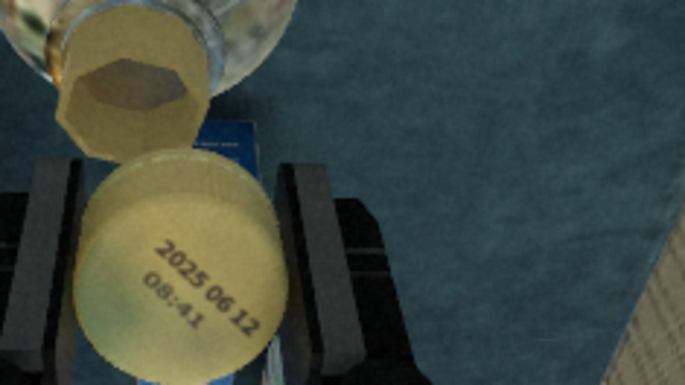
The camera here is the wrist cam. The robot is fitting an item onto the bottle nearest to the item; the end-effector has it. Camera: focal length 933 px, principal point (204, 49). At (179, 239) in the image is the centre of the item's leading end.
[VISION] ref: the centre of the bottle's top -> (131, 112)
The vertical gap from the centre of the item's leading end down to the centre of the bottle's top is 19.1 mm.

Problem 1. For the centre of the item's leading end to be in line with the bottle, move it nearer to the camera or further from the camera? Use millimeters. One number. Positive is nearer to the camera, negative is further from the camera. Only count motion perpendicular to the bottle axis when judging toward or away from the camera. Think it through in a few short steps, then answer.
Leading end at (179, 239), bottle at (131, 112)
Gap along the axis ≈ 19.1 mm
Pushed straight on, it lands at (180, 153)
Its miss has a component of 40.2 px further from the camera
Scale that way ≈ 4.43 px/mm
Offset = 40.2 / 4.43 = 9.1 mm
Answer: 9.1

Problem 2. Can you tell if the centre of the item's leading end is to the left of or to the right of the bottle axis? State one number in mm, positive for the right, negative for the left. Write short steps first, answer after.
Leading end at (179, 239), bottle at (131, 112)
Gap along the axis ≈ 19.1 mm
Pushed straight on, it lands at (180, 153)
Its miss has a component of 50.0 px to the right
Scale that way ≈ 5.97 px/mm
Offset = 50.0 / 5.97 = 8.4 mm
Answer: 8.4

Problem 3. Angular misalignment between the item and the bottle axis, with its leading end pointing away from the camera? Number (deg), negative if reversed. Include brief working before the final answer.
If it were straight, the item would be seen about 49° from end-on
It's seen about 28° from end-on
Its tail end leans 49 - 28 = 21° nearer to the camera, so its leading end points further from the camera
Answer: 21

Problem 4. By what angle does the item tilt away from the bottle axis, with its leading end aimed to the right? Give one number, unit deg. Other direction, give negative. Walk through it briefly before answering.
Leading end at (179, 239)
10 mm back along its center line: (180, 272)
If it were straight, that would be at (179, 292)
The difference has a component of 0.2 px to the right
At about 6.89 px/mm, that's 0.2 / 6.89 = 0.0 mm
Its tail end leans asin(0.0 / 10) = 0° that way
Answer: 0
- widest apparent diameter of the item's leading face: 199 px
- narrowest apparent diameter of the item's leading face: 179 px
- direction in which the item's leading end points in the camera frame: [-0.04, -0.28, 0.96]
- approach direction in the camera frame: [-0.02, -0.60, 0.80]
